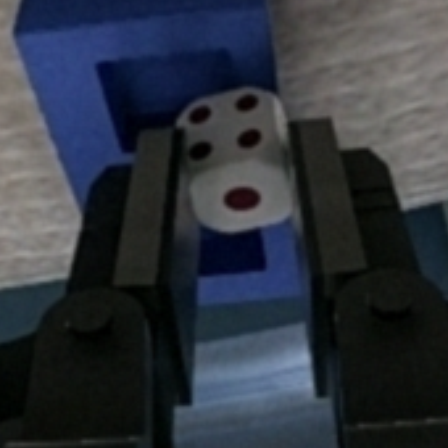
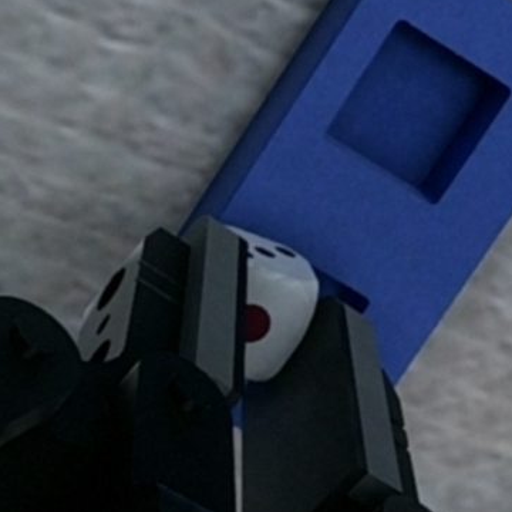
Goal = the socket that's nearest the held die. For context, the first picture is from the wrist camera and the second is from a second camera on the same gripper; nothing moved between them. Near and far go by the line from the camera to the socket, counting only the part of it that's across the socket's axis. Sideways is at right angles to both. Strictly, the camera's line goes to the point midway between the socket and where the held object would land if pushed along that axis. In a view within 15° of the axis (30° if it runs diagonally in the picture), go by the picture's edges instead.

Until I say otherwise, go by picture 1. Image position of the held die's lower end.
(237, 124)

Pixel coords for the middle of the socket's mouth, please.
(172, 104)

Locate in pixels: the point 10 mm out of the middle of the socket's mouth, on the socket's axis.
(171, 148)

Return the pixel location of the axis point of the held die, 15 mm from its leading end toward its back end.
(241, 193)

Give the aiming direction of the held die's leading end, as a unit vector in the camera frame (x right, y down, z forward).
[-0.09, -0.62, 0.78]

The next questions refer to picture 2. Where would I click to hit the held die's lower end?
(236, 281)

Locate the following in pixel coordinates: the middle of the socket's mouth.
(277, 324)

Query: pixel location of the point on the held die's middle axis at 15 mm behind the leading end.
(249, 320)

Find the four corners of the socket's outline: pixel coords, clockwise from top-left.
(257, 233), (372, 300), (296, 412), (181, 348)

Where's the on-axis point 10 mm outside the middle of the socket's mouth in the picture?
(288, 351)

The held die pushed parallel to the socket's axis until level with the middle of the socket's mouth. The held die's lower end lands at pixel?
(234, 274)

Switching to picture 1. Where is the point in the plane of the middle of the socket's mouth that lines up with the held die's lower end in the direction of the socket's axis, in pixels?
(236, 112)

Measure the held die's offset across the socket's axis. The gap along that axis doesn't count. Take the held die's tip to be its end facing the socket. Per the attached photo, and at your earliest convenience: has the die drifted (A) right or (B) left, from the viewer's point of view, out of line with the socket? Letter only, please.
A

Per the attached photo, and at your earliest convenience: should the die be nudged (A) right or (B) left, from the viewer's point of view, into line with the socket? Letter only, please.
B

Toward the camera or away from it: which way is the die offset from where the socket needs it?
Away

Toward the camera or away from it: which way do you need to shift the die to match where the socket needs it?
Toward

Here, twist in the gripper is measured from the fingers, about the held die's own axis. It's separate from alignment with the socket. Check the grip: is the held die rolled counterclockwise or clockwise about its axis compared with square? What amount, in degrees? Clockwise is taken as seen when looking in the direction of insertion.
counterclockwise, 13.0°

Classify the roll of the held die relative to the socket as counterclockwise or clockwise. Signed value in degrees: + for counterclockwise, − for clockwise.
+10.2

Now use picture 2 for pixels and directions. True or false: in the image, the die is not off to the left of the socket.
False

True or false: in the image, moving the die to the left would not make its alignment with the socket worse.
False
